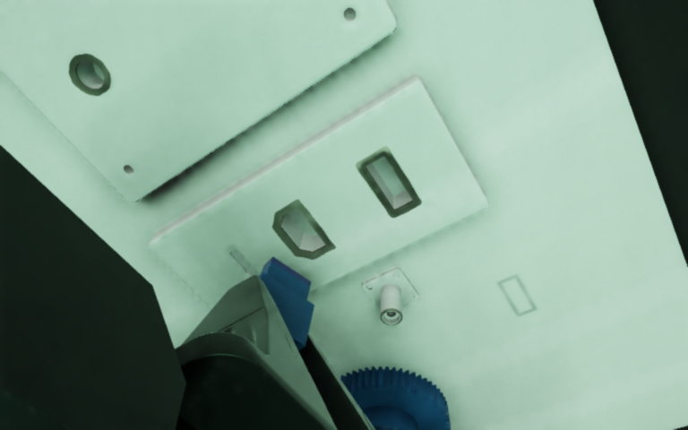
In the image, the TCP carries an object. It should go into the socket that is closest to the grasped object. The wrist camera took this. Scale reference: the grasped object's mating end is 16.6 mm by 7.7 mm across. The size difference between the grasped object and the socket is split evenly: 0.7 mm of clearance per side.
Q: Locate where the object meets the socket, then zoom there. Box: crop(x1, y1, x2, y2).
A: crop(220, 180, 370, 330)
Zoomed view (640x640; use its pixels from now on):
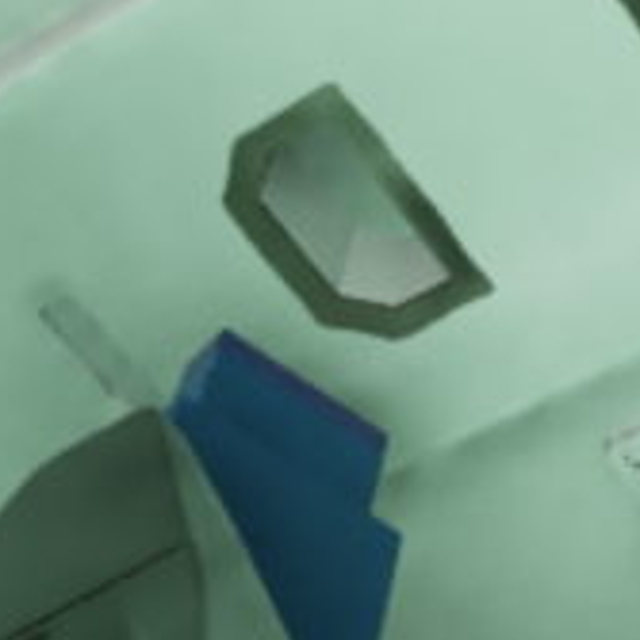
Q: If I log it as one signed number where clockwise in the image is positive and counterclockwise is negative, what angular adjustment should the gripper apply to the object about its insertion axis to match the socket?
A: 18°
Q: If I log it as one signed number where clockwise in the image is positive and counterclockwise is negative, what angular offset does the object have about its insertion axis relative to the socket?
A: -18°
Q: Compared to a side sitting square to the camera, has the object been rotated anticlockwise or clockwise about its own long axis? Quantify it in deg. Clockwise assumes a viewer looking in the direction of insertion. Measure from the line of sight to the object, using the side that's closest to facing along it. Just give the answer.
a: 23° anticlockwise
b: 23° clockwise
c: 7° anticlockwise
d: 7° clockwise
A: b
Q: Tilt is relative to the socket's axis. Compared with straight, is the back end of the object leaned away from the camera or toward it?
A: Away from the camera
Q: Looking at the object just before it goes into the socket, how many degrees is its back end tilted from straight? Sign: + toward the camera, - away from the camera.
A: -7°
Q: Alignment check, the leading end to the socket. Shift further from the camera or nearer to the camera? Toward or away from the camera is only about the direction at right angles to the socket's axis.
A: Nearer
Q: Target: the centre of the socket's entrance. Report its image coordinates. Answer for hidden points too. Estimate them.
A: [342, 226]
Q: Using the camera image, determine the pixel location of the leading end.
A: [281, 406]
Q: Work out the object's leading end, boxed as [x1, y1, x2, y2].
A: [188, 333, 388, 469]
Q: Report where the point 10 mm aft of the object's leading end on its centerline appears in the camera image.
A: [253, 497]
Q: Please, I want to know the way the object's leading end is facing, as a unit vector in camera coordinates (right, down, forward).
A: [0.12, -0.60, 0.79]
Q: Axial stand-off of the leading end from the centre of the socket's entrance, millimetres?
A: 12.2 mm
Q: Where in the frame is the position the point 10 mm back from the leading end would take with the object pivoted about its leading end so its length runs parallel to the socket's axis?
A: [258, 486]
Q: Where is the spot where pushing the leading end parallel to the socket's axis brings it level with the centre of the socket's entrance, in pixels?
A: [307, 319]
